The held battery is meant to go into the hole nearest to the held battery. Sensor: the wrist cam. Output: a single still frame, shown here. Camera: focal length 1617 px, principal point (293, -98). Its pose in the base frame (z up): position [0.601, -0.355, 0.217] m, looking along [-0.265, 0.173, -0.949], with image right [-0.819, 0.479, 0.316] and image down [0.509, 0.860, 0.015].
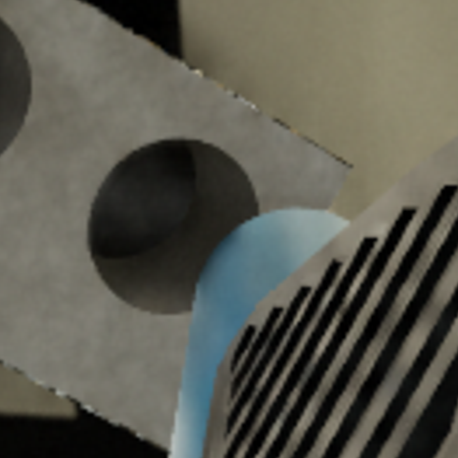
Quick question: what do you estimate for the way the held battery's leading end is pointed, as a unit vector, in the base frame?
[-0.27, 0.13, -0.95]
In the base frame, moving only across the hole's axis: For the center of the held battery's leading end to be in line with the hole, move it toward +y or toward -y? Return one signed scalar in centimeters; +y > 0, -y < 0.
-0.12
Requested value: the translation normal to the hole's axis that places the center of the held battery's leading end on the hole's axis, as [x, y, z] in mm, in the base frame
[1.8, -1.2, 0.0]
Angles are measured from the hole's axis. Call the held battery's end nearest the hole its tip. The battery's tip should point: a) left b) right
a
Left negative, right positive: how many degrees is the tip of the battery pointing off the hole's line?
18°
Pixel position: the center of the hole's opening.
(175, 226)
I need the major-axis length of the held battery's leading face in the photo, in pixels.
206 px
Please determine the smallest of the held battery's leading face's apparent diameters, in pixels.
202 px
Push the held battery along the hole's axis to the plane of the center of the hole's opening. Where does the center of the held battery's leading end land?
(194, 226)
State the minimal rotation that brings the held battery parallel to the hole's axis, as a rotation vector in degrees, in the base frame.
[-7, -16, 0]
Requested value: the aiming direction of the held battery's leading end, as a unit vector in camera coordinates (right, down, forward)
[-0.02, -0.05, 1.00]
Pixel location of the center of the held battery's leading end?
(297, 307)
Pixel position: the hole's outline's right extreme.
(259, 220)
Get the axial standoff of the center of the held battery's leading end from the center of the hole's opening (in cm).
3.55 cm
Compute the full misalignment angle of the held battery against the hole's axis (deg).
18°
